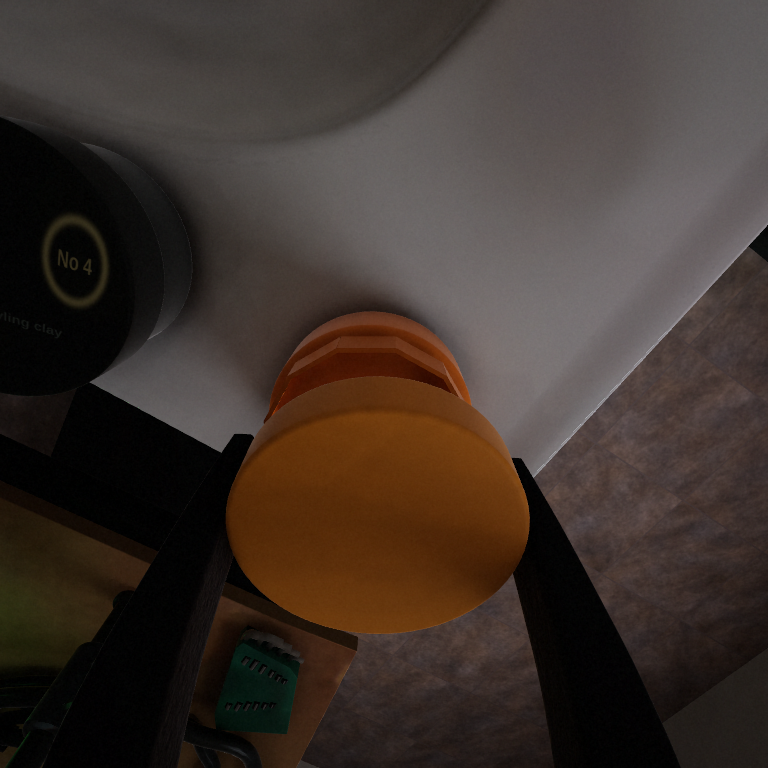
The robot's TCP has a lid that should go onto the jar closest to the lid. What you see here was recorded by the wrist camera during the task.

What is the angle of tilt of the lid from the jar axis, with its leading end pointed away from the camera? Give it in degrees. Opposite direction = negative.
-5
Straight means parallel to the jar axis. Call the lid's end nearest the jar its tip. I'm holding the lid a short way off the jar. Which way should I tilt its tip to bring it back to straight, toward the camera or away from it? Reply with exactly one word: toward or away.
away
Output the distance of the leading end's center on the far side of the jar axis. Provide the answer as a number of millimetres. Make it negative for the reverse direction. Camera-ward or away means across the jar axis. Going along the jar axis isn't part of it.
3
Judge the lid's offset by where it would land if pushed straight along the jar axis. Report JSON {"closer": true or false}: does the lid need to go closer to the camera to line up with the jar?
{"closer": true}
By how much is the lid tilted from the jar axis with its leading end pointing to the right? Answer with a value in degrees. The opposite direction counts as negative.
-1
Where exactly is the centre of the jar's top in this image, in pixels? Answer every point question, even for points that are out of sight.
(368, 446)
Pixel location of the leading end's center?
(378, 494)
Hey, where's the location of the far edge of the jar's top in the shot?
(361, 531)
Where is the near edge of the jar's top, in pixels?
(376, 345)
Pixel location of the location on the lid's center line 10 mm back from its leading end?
(377, 521)
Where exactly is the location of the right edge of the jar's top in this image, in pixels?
(473, 455)
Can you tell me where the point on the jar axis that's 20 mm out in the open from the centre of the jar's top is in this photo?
(364, 482)
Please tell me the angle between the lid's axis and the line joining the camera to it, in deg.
41
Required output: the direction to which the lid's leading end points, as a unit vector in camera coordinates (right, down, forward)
[0.01, -0.46, 0.89]
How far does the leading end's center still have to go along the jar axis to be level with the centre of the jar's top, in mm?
21 mm
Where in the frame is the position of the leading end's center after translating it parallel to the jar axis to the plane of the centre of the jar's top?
(380, 454)
